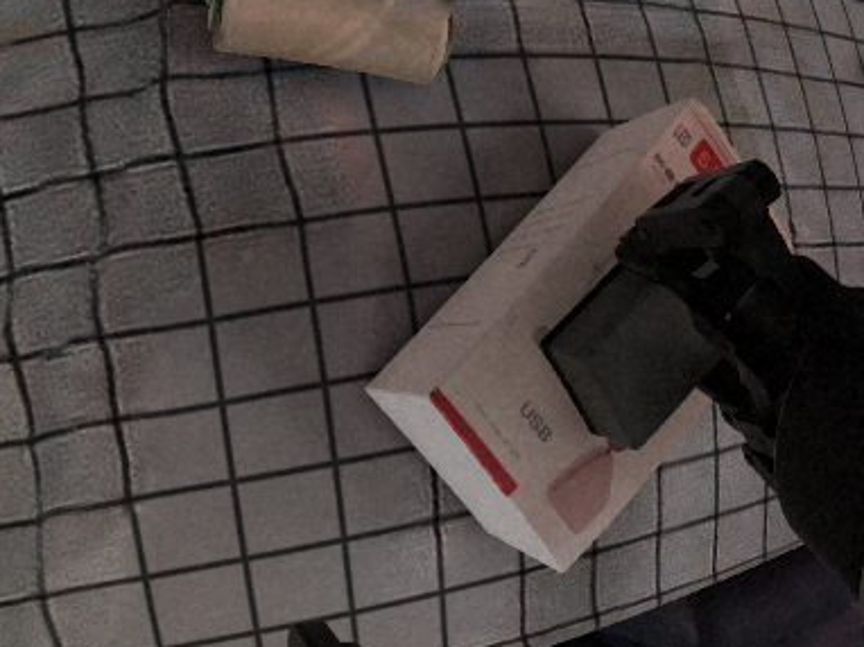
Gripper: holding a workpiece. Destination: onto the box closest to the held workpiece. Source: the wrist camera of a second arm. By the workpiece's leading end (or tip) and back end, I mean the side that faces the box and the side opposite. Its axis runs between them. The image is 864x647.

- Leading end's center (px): (649,303)
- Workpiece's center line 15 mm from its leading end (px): (673,306)
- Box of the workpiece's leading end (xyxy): [536, 179, 739, 435]
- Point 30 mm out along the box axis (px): (698,317)
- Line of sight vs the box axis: 39.7 deg
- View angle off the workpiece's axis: 41.9 deg
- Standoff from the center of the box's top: 7.7 mm
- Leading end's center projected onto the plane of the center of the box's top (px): (638,303)
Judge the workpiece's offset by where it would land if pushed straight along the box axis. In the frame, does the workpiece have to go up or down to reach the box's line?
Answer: It has to go down in the frame.
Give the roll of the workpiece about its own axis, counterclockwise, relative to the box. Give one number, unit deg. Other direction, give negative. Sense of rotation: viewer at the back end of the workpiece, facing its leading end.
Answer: -2.4
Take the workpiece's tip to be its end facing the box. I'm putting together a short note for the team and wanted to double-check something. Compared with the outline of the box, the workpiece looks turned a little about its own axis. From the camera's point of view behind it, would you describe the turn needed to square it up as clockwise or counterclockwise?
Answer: Counterclockwise
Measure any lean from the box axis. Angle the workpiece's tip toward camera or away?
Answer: away
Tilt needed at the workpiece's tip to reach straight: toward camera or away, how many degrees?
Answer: Away, 1.8°
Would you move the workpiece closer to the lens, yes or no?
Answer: No
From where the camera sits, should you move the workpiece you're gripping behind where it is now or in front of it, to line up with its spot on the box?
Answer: Behind
